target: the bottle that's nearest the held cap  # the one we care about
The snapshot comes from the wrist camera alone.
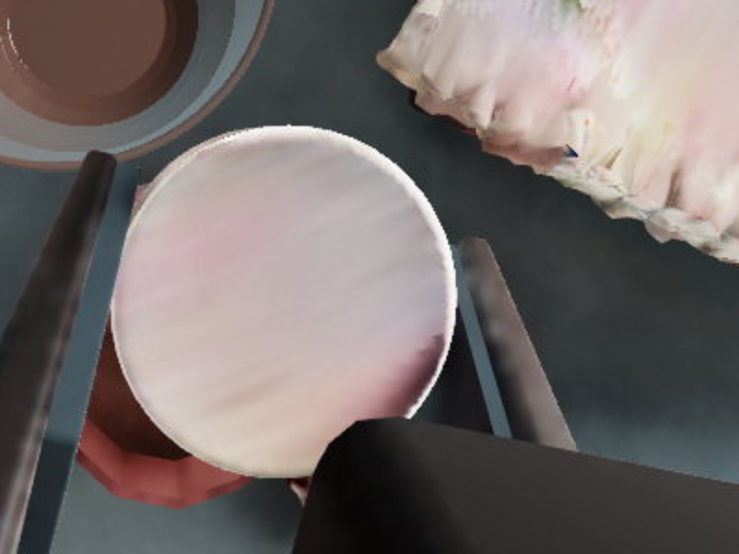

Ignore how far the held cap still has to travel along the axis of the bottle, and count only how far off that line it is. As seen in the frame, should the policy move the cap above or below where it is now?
Below

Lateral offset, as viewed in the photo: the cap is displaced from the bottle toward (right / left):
Right

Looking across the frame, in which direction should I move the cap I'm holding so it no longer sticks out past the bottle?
To the left.
